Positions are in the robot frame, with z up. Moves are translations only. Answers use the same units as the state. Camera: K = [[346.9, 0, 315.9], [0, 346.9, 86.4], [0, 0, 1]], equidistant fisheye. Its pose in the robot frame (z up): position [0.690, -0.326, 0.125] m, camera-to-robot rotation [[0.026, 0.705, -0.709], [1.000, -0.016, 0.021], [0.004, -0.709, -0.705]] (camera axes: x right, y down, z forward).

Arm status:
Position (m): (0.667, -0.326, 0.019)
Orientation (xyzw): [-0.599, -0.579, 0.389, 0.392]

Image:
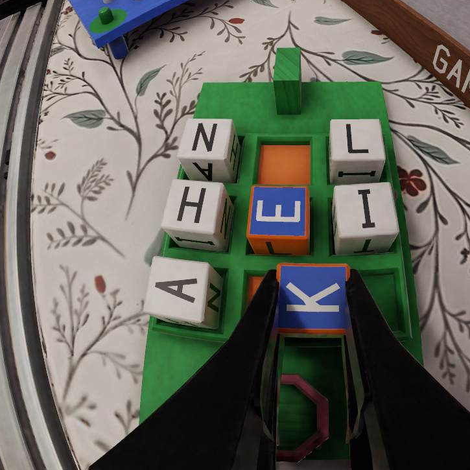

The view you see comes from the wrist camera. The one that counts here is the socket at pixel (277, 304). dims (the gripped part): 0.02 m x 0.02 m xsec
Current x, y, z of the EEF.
(0.667, -0.326, 0.019)
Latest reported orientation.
[-0.599, -0.579, 0.389, 0.392]
